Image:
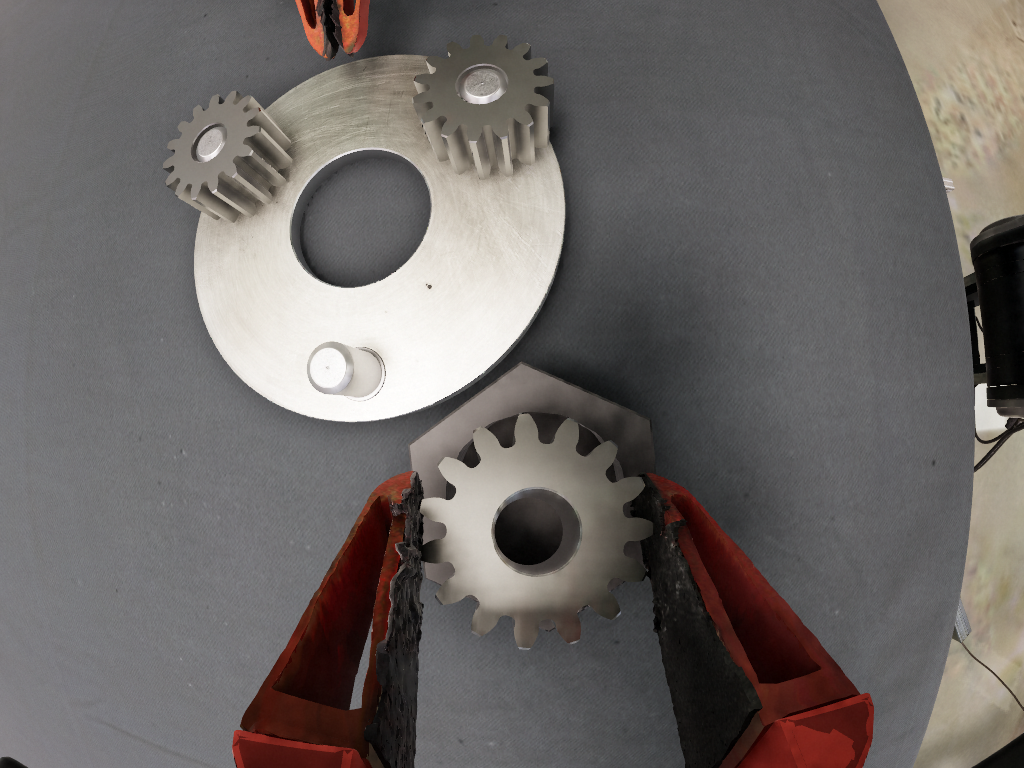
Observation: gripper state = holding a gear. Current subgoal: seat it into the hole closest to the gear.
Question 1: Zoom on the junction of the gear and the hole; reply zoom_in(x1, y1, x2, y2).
zoom_in(330, 390, 670, 730)
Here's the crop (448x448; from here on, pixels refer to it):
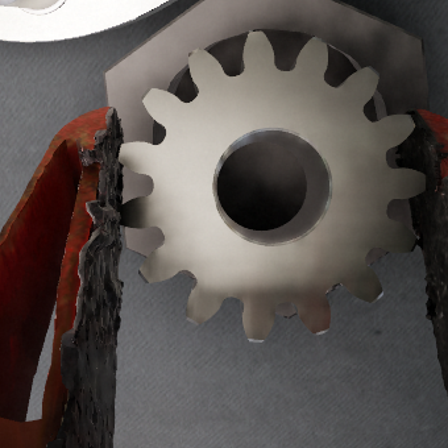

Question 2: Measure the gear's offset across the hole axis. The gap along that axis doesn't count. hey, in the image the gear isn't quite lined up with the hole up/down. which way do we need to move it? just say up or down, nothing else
up

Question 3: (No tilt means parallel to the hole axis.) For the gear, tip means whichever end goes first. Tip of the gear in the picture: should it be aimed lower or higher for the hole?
higher
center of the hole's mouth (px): (271, 149)
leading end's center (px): (261, 186)
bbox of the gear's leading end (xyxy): [137, 63, 383, 307]
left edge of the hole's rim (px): (151, 147)
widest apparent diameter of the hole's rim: 240 px
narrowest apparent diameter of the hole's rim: 232 px
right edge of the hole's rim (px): (392, 148)
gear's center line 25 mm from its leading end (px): (272, 186)
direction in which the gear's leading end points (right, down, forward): [-0.03, 0.28, 0.96]

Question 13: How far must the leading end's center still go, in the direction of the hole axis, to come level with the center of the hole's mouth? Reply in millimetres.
Unclear from nearly end-on: about 6 to 19 mm. A look from the side would help.
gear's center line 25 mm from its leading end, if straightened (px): (257, 230)
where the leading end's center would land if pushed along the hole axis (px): (263, 173)
